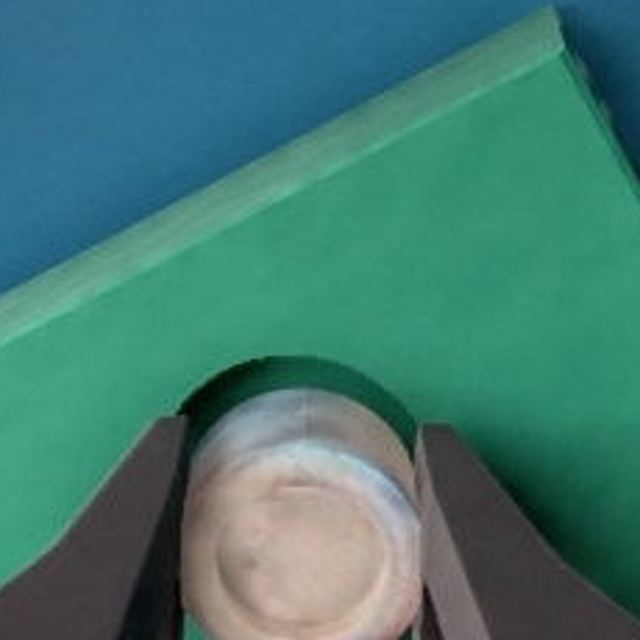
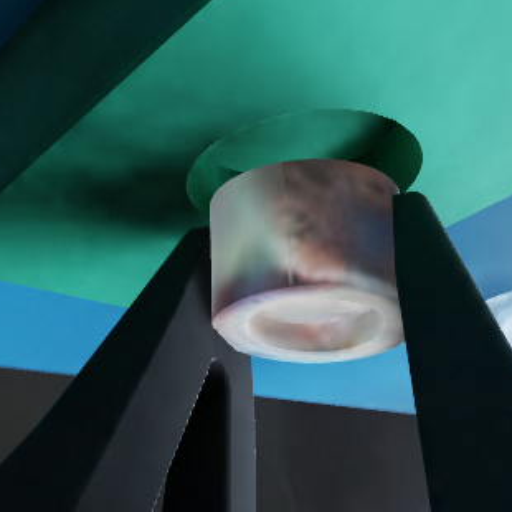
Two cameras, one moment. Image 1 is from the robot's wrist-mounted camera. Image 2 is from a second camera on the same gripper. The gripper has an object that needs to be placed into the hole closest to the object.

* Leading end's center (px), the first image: [301, 497]
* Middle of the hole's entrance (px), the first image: [297, 491]
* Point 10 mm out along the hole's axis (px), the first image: [288, 538]
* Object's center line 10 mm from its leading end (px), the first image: [302, 546]
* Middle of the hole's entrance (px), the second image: [304, 180]
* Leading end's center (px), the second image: [304, 207]
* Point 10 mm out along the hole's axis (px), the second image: [316, 257]
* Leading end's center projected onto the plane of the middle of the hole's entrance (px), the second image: [301, 184]
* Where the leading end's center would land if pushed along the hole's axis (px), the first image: [303, 484]
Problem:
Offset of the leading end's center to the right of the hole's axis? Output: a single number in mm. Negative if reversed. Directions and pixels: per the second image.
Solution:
0
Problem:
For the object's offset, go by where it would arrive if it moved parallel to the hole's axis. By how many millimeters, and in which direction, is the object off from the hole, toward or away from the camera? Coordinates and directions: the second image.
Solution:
1 mm away from the camera
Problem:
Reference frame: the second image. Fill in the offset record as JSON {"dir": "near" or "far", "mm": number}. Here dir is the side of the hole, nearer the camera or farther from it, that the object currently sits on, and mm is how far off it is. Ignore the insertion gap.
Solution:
{"dir": "far", "mm": 1}
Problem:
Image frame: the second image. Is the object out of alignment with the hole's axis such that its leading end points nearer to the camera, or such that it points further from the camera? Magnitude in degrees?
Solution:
1° nearer
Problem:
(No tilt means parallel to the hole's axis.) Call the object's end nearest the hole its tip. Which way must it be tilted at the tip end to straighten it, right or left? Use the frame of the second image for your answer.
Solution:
left
